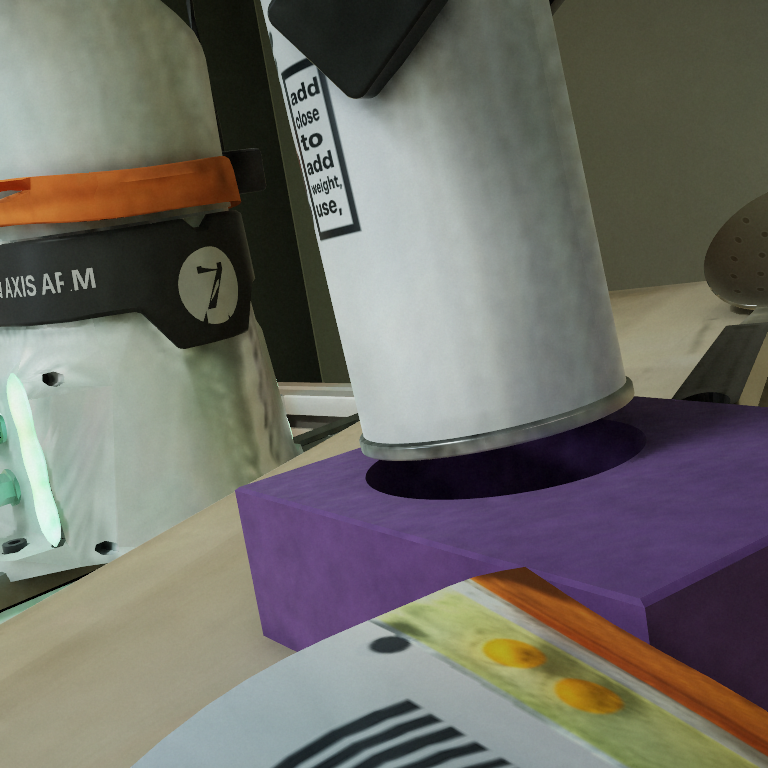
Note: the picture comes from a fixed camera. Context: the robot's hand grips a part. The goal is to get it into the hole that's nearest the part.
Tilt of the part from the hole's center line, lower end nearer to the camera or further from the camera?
nearer
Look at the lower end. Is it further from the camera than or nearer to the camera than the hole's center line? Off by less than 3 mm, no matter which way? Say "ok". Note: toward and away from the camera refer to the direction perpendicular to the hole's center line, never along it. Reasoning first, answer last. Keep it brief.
Lower end at [496, 420], hole at [503, 454]
Gap along the axis ≈ 6.5 mm
Pushed straight in, it lands at [501, 453]
Its miss has a component of 1.0 px further from the camera
Scale that way ≈ 1.36 px/mm
Offset = 1.0 / 1.36 = 0.7 mm
=> ok
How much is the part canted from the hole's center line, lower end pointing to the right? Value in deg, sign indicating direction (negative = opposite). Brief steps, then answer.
Lower end at [496, 420]
50 mm back along its center line: [437, 154]
If it were straight, that would be at [455, 150]
The difference has a component of 18.0 px to the left
At about 5.6 px/mm, that's 18.0 / 5.6 = 3.2 mm
Its upper end leans asin(3.2 / 50) = 4° that way, so its lower end points to the right
=> 4
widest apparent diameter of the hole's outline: 283 px
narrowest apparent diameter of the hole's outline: 72 px
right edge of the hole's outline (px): [644, 434]
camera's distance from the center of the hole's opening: 21.1 cm
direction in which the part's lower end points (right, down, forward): [0.22, 0.97, 0.13]
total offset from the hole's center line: 0.8 mm
